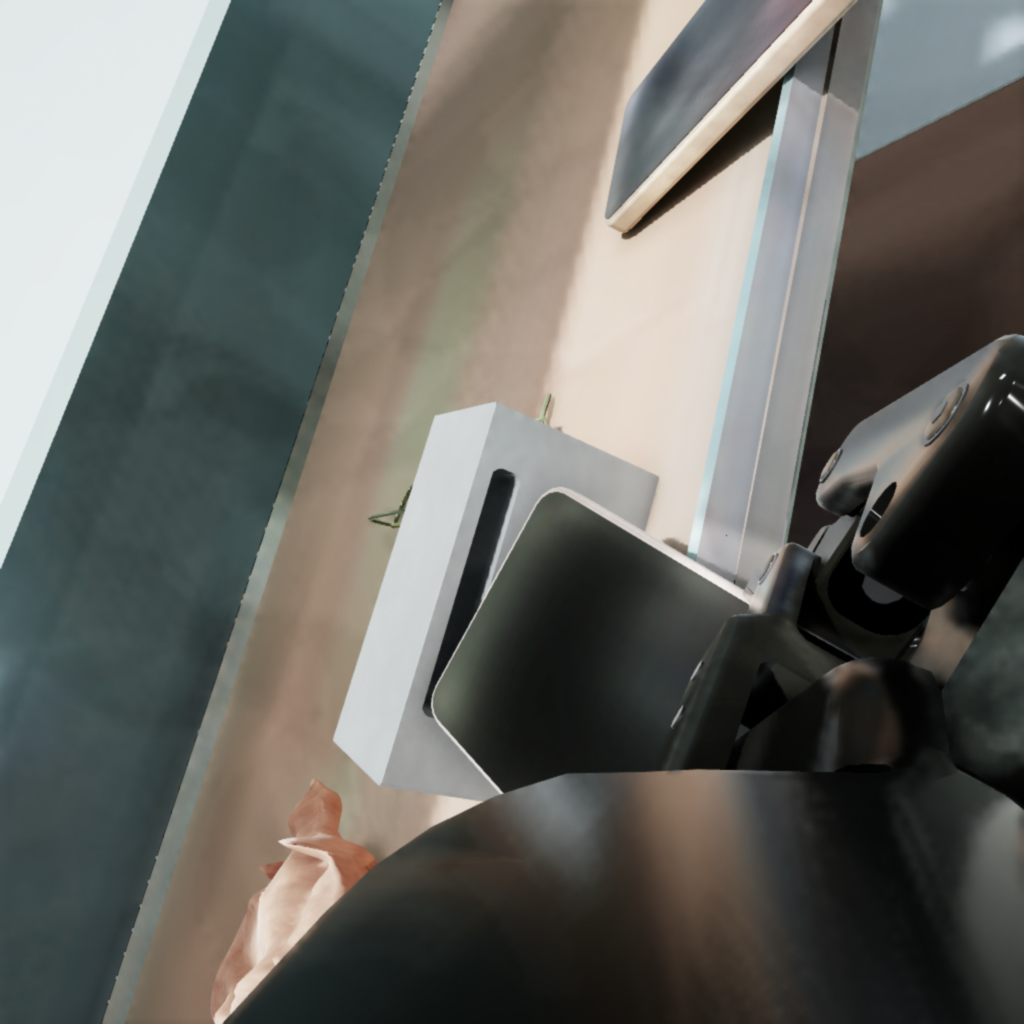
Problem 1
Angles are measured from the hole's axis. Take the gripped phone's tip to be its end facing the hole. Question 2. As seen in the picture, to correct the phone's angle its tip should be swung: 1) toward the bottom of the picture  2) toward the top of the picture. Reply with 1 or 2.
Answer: 1
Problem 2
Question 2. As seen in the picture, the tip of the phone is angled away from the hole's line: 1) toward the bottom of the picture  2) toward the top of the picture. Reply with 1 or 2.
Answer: 2
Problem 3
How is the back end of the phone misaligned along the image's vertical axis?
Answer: Tilted down
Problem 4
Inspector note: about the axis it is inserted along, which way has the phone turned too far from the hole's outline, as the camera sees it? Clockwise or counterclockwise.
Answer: clockwise
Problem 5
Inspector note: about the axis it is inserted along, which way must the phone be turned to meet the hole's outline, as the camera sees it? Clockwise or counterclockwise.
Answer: counterclockwise
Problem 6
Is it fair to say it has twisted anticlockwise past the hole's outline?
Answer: No
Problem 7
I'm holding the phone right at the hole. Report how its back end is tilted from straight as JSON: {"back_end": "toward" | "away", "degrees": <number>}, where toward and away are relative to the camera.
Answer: {"back_end": "away", "degrees": 17}
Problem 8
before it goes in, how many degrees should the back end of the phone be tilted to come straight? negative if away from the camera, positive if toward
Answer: +17°
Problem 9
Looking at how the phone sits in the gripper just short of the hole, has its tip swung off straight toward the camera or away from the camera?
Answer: Its tip has swung 17° toward the camera.
